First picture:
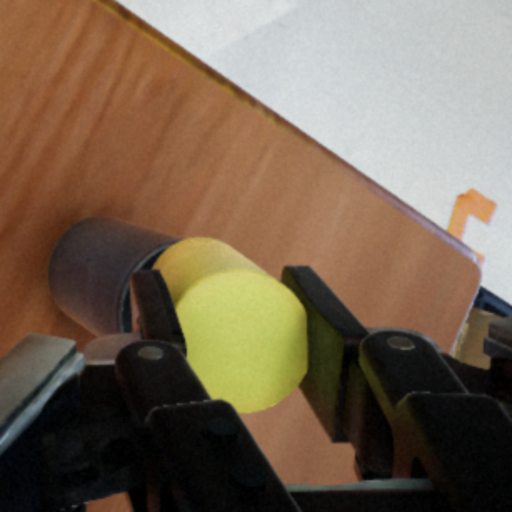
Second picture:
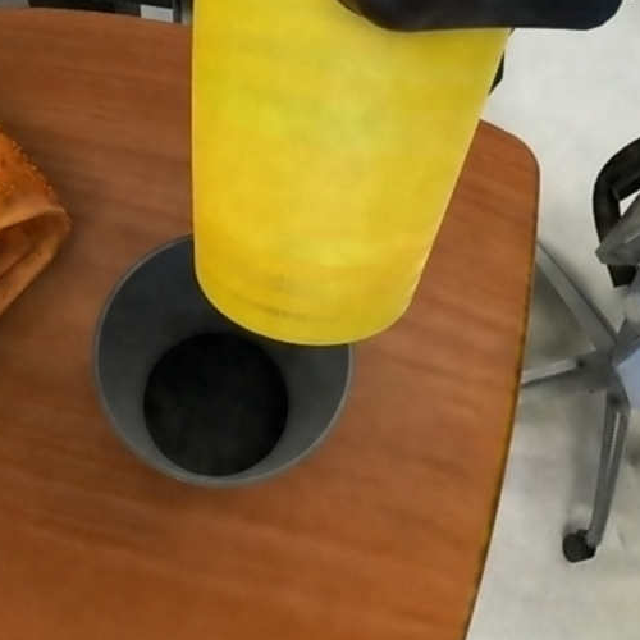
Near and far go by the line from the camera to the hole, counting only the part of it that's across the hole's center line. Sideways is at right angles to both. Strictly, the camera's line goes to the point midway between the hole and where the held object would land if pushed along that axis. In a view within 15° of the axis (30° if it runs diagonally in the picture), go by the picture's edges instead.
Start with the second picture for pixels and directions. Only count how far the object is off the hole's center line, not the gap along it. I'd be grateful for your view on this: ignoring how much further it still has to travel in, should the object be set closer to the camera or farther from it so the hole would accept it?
closer
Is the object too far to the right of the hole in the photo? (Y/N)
Y
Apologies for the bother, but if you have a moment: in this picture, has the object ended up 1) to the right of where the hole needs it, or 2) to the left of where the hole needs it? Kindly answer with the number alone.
1
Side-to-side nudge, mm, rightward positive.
-6.9 mm
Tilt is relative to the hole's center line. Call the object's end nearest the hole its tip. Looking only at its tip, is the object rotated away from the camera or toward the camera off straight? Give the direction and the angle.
Toward the camera, 24°
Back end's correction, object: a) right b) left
a
